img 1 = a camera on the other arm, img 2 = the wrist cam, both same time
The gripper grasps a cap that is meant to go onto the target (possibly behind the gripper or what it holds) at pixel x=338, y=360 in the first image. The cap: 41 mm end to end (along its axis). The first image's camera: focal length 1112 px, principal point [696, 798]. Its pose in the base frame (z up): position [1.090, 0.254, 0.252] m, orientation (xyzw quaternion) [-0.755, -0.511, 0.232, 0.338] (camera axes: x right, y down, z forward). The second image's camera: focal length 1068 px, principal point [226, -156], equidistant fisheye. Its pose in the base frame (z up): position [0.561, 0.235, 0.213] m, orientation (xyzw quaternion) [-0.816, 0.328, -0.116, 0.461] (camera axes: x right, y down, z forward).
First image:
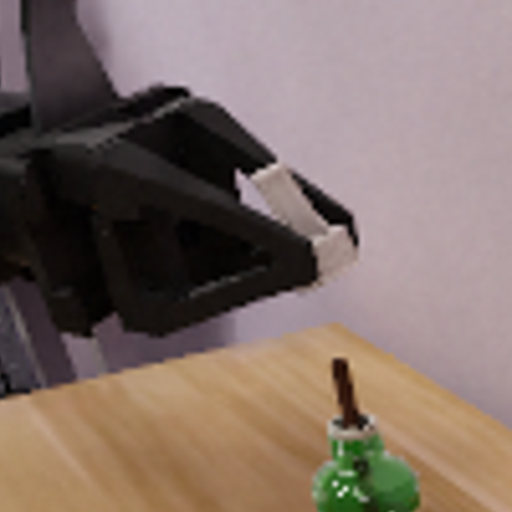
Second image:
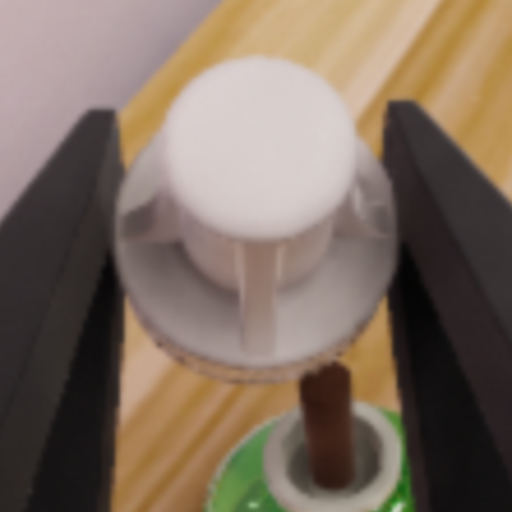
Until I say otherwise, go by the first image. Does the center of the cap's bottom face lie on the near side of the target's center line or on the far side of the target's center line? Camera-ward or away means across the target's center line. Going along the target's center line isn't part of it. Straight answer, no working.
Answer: Far side
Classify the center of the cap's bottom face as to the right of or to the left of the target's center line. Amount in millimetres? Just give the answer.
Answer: 3.9 mm right
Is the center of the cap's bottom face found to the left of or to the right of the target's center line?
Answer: Right
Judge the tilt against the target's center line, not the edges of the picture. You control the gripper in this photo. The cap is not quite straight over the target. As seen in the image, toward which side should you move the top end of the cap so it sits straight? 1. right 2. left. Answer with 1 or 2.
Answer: 1
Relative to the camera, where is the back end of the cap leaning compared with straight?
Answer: Away from the camera
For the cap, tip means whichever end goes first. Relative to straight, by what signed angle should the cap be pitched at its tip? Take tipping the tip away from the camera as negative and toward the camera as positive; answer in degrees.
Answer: -9°
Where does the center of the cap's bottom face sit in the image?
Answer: [330, 276]
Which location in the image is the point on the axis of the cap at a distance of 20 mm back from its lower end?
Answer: [300, 225]
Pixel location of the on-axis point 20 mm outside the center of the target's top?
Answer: [327, 310]
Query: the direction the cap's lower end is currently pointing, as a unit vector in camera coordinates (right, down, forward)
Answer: [0.39, 0.71, 0.58]
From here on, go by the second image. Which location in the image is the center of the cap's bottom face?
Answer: [254, 255]
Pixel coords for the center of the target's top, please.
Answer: [324, 380]
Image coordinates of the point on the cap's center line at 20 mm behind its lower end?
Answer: [256, 211]
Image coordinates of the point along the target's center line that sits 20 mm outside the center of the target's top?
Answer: [316, 305]
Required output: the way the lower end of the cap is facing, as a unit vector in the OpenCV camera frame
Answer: [0.02, 0.56, 0.83]
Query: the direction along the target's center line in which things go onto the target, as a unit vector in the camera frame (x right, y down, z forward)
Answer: [0.11, 0.83, 0.55]
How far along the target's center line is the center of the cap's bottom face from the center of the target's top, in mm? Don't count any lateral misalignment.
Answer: 31.2 mm
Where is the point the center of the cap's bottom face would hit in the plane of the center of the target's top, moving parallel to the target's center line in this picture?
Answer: [277, 381]
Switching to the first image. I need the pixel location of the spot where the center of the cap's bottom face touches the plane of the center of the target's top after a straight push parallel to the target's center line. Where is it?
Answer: [347, 355]
